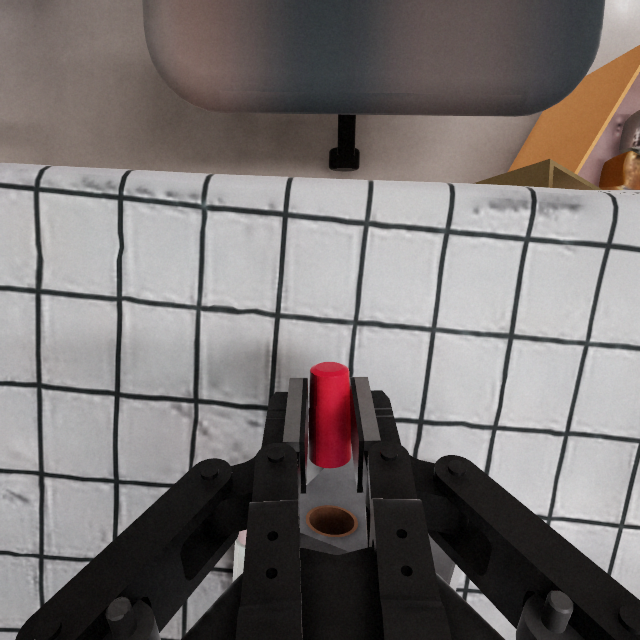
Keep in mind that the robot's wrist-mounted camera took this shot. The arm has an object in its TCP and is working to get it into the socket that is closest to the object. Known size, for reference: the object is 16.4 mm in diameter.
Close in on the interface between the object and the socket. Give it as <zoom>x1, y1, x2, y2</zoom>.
<zoom>210, 330, 470, 590</zoom>
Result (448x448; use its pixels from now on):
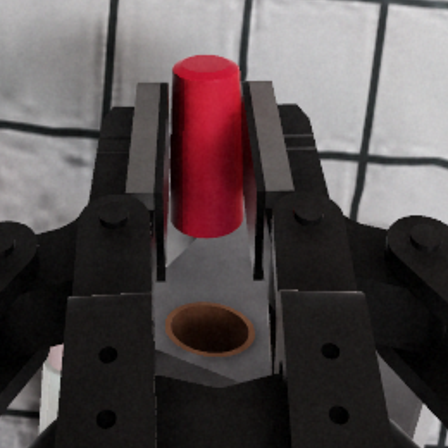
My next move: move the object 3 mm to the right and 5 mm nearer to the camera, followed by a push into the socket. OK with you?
Not yet. Swing the object's rear end 5 deg to the right and 7 deg further from the camera, pivoting on its leading end. Then make that move, and push it straight in.
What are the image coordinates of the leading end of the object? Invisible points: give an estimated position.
(206, 218)
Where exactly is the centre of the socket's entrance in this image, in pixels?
(209, 328)
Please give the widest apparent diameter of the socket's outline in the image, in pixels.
78 px
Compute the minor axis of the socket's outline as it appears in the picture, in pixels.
46 px
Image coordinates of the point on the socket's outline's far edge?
(211, 305)
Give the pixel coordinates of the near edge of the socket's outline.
(207, 352)
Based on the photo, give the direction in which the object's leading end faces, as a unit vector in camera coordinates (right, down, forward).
[0.01, 0.96, 0.29]
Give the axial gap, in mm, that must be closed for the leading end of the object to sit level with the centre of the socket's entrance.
23 mm
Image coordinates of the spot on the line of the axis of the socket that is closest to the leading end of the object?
(219, 231)
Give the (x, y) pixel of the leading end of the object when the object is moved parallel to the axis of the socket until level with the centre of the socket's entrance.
(197, 312)
